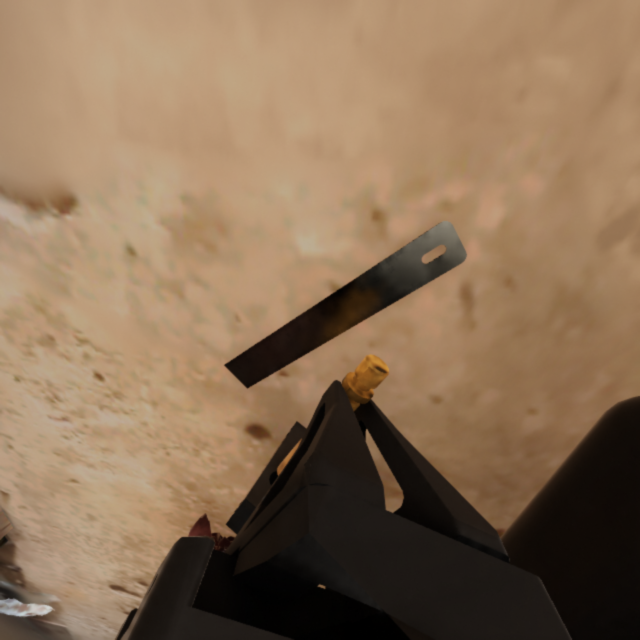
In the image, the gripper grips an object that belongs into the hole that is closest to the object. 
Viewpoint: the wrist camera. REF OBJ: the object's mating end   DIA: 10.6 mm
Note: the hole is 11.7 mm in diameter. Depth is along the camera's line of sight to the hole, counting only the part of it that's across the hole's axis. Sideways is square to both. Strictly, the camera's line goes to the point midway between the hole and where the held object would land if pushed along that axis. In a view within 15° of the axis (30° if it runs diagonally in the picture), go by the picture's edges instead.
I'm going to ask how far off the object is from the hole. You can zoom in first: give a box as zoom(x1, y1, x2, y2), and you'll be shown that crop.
zoom(230, 420, 330, 520)
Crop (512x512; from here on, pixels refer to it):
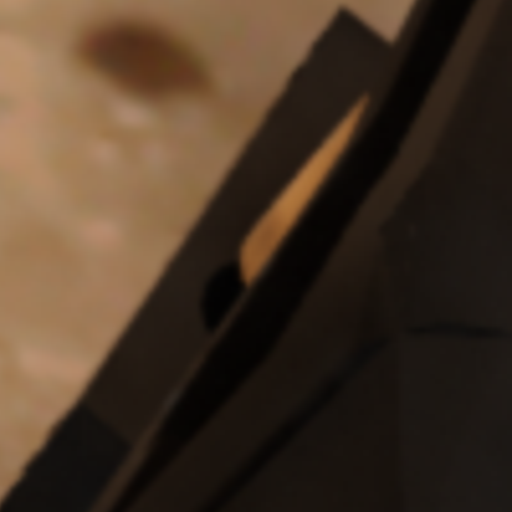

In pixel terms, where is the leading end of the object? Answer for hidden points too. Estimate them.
(277, 265)

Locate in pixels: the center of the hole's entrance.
(242, 308)

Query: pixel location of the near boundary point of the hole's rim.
(215, 343)

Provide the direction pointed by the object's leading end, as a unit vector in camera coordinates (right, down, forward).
[-0.49, 0.76, 0.43]

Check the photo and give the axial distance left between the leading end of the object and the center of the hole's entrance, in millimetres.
9.1

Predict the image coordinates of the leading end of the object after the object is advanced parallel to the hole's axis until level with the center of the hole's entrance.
(250, 299)

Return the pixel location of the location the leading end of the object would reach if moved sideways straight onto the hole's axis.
(270, 274)
